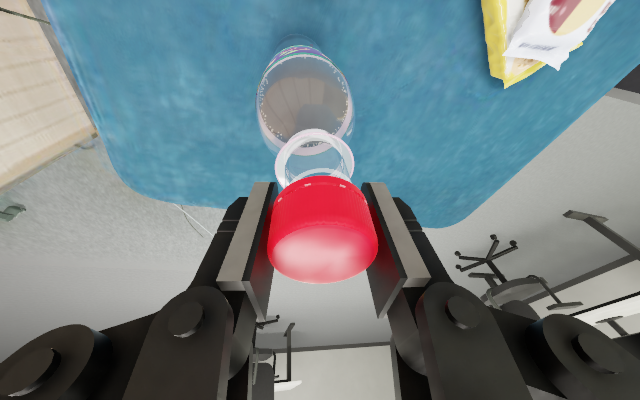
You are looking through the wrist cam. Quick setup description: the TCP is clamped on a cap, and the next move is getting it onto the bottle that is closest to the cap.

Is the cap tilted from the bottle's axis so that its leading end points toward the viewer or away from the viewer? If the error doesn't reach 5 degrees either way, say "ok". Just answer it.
ok
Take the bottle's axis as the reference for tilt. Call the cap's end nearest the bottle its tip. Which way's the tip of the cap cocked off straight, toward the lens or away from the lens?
Away
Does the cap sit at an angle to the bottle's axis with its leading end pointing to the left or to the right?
right
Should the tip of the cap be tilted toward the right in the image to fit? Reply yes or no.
no
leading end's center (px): [320, 214]
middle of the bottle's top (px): [319, 197]
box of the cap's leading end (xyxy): [272, 175, 367, 242]
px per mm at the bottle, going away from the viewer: 2.0
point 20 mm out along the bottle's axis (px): [327, 244]
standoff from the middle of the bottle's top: 8 mm
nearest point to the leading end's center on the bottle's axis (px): [322, 214]
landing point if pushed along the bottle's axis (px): [317, 197]
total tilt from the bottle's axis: 5 degrees
